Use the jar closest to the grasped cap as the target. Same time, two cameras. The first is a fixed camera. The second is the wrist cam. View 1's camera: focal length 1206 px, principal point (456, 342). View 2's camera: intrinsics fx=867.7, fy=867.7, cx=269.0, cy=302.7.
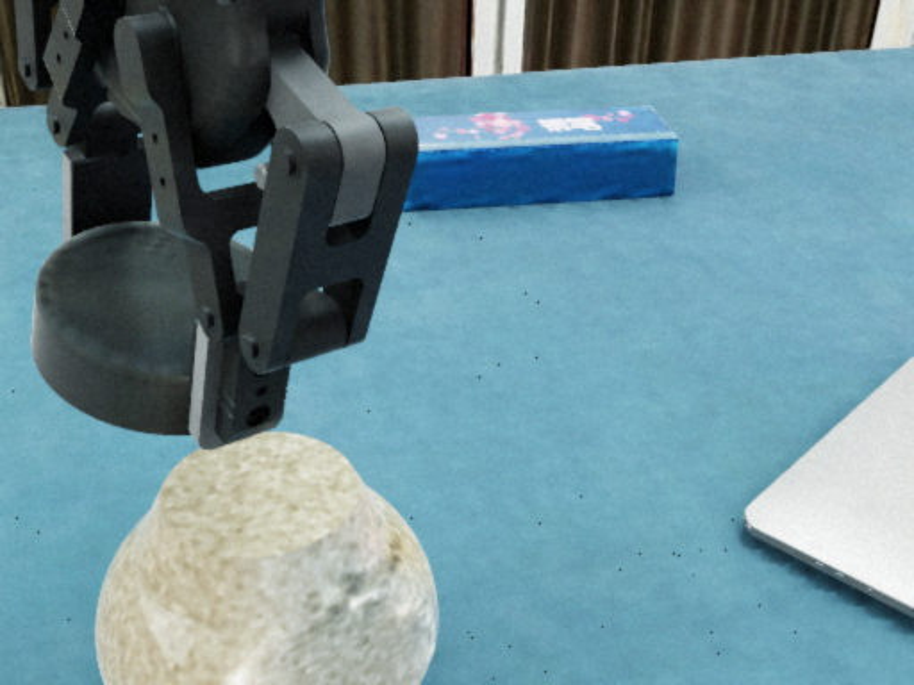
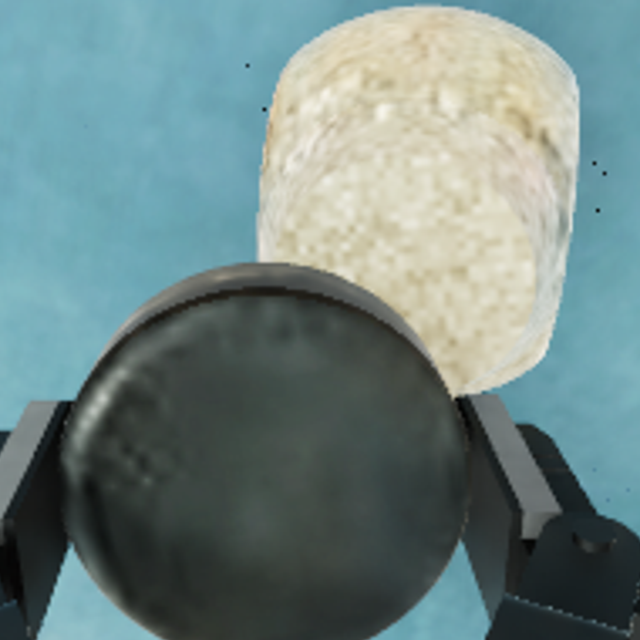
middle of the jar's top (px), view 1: (259, 490)
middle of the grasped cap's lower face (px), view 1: (163, 349)
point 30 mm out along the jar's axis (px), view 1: (252, 401)
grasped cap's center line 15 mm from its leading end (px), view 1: (170, 304)
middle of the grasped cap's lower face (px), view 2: (265, 441)
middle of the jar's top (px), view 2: (400, 283)
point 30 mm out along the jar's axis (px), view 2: (387, 349)
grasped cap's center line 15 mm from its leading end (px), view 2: (264, 481)
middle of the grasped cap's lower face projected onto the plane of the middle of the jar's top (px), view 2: (306, 338)
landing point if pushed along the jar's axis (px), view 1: (178, 472)
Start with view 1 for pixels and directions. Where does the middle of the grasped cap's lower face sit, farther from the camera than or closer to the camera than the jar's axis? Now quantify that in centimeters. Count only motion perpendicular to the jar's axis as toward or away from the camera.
farther, 1.2 cm
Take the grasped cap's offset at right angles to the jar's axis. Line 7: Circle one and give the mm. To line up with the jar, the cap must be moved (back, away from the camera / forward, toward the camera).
Forward, toward the camera, 12 mm
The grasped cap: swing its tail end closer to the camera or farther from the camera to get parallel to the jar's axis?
farther
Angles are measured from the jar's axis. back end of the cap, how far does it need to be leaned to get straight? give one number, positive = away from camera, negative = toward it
+8°
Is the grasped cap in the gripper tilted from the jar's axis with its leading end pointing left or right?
left
